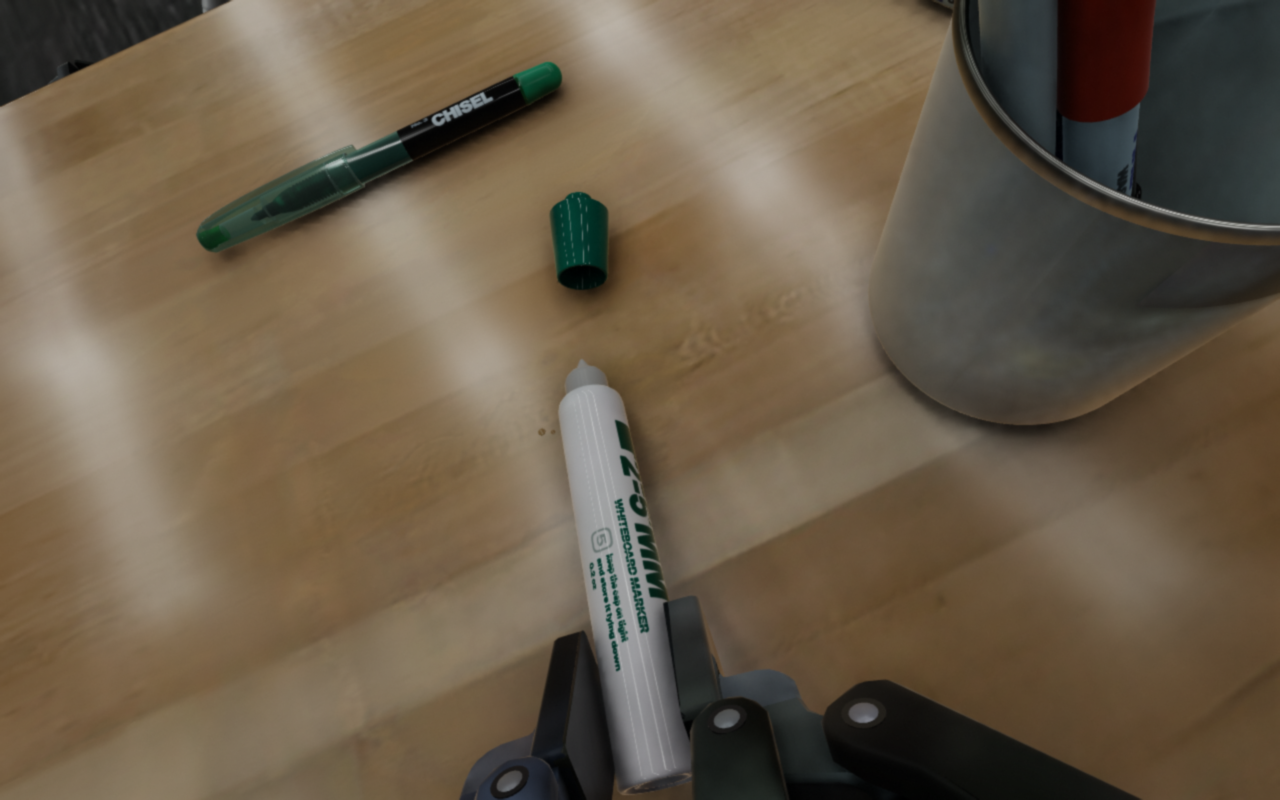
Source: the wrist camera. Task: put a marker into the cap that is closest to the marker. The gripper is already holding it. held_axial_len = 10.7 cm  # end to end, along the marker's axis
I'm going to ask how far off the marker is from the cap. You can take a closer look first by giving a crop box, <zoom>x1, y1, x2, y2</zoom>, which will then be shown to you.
<zoom>420, 170, 770, 520</zoom>
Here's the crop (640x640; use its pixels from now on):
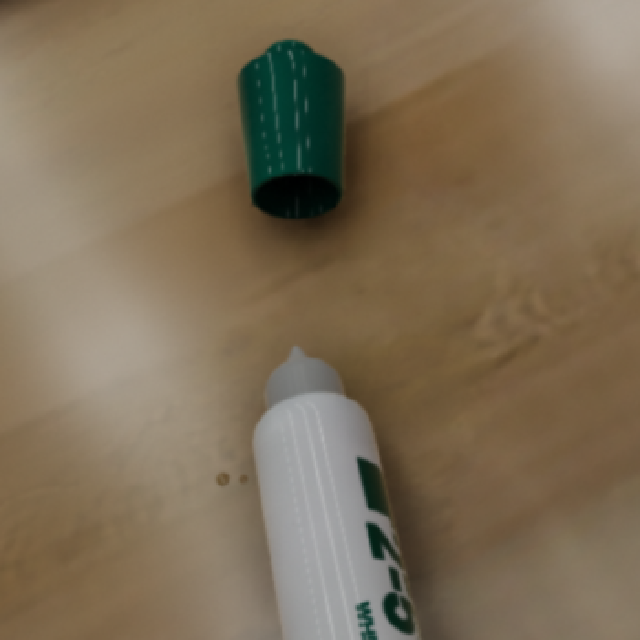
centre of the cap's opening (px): [297, 197]
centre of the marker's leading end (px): [295, 348]
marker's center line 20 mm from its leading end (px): [315, 452]
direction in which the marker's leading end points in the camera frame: [-0.20, -0.79, 0.59]
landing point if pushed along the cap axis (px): [287, 198]

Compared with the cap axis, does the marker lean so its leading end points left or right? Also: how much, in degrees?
6° left

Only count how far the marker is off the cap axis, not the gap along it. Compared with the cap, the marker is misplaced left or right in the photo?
Left

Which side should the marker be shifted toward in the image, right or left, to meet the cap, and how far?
Right, 1.6 mm

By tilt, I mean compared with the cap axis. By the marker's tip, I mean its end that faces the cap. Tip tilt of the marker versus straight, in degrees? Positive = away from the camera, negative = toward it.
+17°

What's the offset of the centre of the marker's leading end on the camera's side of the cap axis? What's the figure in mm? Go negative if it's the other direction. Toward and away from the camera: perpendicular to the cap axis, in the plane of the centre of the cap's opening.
-0.5
